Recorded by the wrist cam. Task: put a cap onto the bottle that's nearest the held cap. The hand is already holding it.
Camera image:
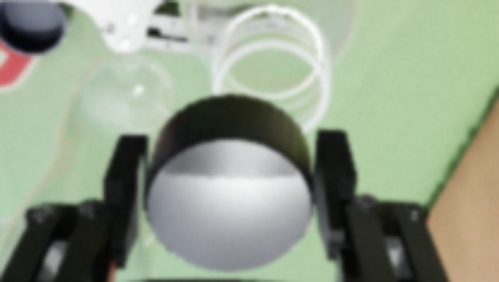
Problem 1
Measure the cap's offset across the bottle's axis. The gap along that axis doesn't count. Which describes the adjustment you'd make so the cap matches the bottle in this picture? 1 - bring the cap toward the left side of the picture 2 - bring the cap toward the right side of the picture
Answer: 2
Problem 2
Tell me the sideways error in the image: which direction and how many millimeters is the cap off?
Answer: Left, 10.3 mm
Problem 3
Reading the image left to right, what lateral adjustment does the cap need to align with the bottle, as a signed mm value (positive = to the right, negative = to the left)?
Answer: +10.3 mm
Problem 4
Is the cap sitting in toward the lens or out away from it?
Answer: out
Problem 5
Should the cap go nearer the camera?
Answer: Yes
